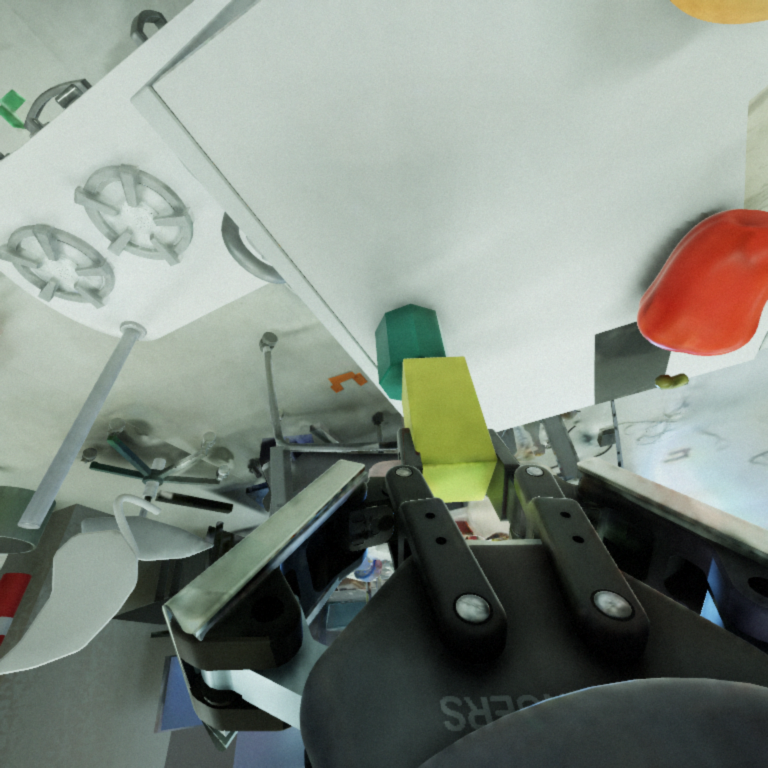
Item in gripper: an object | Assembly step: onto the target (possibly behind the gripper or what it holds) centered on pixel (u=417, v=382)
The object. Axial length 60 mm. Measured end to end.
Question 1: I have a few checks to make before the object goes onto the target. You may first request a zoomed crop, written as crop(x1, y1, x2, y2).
crop(270, 260, 570, 560)
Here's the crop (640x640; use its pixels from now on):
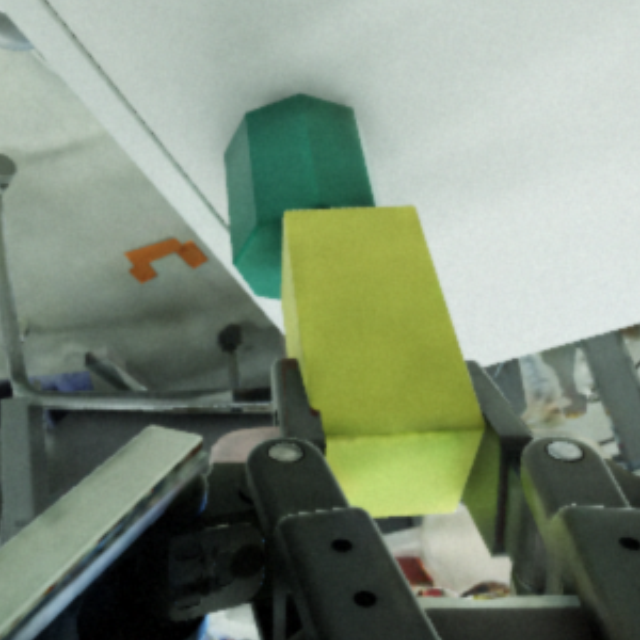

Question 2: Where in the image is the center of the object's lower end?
[344, 254]

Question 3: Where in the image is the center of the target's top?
[314, 260]

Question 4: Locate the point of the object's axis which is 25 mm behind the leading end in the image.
[361, 334]

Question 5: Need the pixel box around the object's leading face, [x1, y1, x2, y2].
[280, 203, 415, 300]

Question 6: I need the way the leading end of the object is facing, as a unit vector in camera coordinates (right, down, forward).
[-0.05, -0.70, 0.71]

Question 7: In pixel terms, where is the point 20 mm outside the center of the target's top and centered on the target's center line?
[324, 328]

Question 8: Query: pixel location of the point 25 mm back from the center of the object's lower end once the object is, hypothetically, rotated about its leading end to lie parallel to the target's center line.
[361, 344]

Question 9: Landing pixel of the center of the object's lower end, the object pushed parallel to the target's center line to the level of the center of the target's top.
[342, 240]

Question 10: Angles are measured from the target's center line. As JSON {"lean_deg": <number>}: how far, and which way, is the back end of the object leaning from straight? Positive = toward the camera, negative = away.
{"lean_deg": 8}

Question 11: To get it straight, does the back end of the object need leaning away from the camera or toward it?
Away from the camera

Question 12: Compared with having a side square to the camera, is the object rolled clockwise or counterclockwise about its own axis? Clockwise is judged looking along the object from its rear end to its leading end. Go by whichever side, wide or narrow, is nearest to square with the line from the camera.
Clockwise

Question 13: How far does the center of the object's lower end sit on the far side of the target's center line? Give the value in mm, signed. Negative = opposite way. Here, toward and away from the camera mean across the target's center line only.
-6

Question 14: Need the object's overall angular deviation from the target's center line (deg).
8 degrees
